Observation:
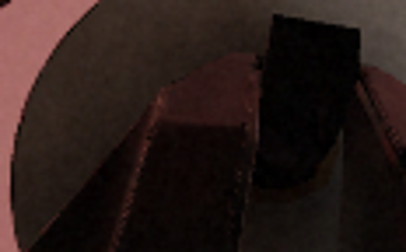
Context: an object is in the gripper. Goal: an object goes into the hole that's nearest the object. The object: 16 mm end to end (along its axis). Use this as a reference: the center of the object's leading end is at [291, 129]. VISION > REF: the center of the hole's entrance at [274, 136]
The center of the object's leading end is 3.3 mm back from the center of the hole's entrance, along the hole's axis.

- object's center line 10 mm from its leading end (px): [305, 79]
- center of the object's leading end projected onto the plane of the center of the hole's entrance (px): [287, 139]

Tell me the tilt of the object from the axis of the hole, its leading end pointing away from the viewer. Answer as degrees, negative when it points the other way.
-11

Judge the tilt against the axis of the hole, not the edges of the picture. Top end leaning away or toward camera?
away
